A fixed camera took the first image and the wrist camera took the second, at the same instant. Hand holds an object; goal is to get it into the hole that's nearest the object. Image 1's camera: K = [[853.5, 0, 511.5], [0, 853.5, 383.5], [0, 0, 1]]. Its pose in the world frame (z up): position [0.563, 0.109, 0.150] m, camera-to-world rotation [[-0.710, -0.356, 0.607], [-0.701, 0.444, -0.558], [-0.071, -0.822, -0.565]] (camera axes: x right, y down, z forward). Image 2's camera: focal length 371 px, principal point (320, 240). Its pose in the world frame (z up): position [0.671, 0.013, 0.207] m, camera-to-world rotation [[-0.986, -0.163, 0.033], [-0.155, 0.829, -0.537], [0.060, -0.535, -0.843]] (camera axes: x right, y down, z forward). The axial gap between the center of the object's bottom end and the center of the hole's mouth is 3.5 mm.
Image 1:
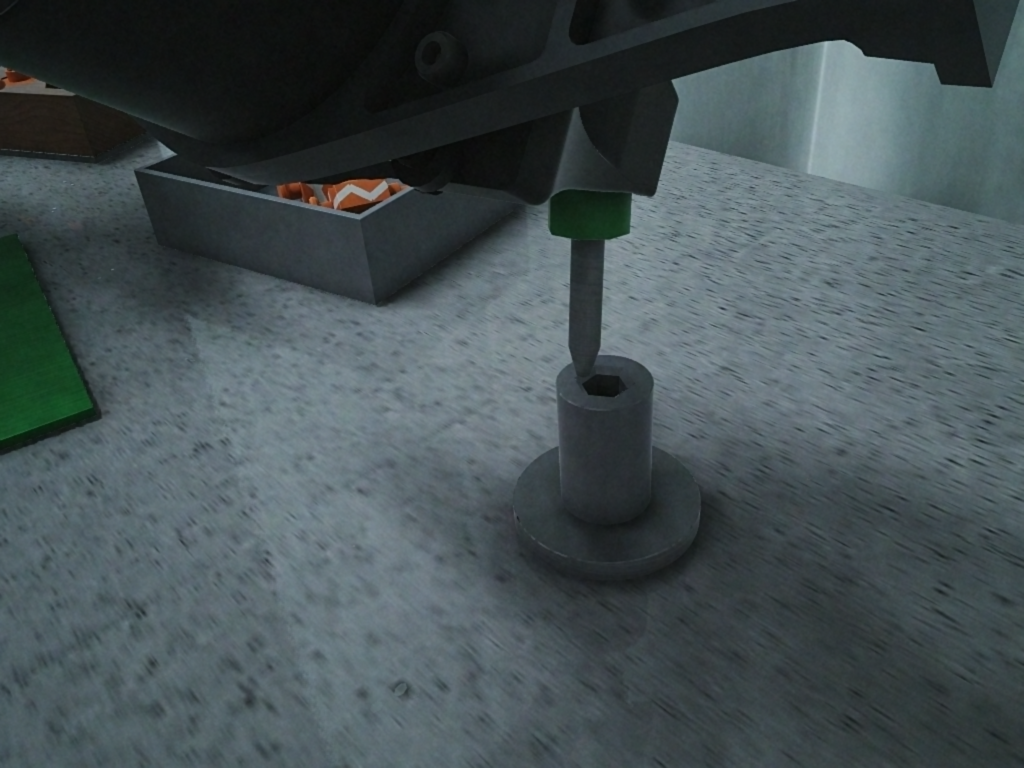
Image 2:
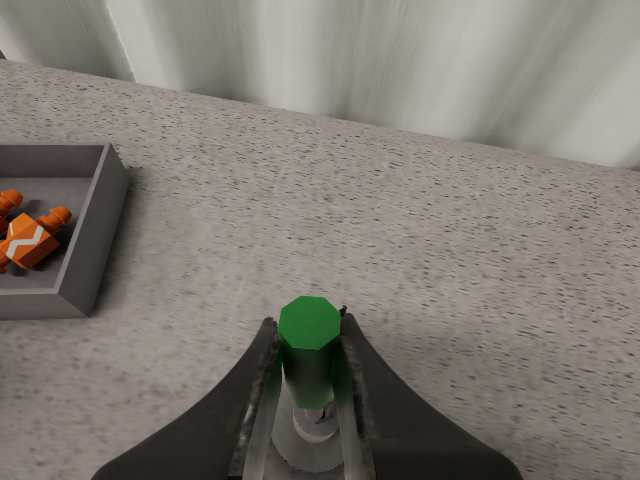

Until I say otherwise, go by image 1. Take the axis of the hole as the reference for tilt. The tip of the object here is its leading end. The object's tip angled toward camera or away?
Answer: toward
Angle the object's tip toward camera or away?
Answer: away
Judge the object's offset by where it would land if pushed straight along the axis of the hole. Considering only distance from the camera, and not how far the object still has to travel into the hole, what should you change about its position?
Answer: Move it farther from the camera
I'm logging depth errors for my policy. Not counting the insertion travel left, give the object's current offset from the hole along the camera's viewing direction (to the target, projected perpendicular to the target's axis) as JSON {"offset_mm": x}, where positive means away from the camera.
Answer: {"offset_mm": -3}
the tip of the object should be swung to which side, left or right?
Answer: right
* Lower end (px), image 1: (583, 375)
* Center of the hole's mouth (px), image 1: (604, 380)
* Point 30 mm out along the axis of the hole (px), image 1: (603, 260)
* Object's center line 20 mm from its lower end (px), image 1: (586, 287)
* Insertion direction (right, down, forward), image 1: [0.07, 0.82, 0.57]
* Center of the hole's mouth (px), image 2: (319, 406)
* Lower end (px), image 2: (314, 418)
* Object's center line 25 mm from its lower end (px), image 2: (312, 393)
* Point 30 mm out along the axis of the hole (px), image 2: (324, 393)
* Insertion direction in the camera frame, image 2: [-0.06, 0.53, 0.84]
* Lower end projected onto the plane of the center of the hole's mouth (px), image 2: (313, 419)
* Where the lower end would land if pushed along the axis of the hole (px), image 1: (583, 388)
